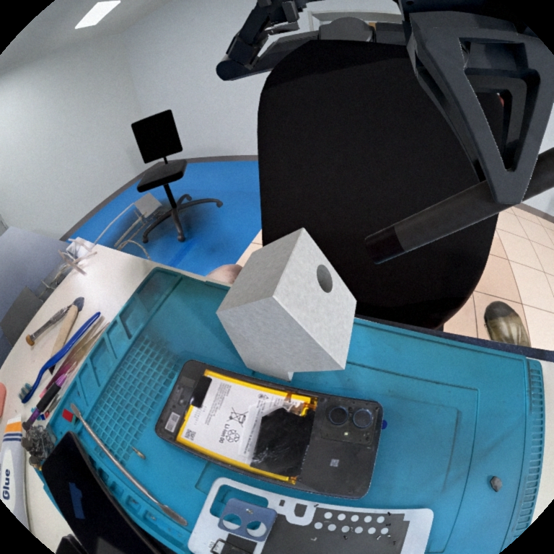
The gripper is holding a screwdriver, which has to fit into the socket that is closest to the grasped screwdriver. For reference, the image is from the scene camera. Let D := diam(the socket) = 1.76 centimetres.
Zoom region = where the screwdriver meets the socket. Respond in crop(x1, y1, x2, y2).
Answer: crop(280, 140, 490, 350)
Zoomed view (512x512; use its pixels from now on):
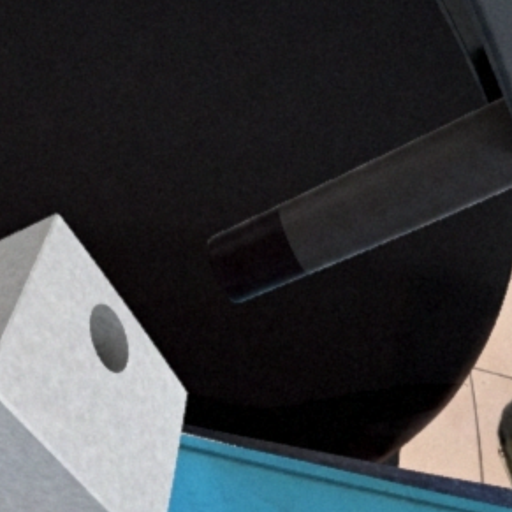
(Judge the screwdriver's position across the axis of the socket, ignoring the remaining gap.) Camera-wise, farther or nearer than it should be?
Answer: Farther
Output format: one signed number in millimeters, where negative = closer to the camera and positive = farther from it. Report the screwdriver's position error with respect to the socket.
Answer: 9
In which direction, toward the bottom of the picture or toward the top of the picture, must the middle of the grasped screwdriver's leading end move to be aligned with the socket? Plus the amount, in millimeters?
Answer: down, 7 mm
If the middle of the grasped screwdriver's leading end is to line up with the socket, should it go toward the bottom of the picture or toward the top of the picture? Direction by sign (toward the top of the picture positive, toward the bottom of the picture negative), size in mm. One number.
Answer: -7
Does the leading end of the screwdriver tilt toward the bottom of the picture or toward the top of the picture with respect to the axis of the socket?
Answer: down
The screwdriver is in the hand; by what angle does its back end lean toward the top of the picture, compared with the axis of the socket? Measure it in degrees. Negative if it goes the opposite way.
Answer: 4
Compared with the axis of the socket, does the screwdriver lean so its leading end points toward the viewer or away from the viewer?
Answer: away
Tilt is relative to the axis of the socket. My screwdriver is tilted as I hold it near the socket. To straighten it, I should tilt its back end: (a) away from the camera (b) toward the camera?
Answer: a
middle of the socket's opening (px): (110, 338)
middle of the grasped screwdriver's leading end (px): (223, 270)
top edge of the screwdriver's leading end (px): (209, 238)
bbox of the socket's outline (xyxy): [89, 303, 128, 373]
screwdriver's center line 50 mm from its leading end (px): (417, 184)
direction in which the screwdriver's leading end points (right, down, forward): [-0.68, 0.32, 0.66]
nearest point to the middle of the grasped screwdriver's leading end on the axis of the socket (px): (221, 302)
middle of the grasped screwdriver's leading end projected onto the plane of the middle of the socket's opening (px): (117, 307)
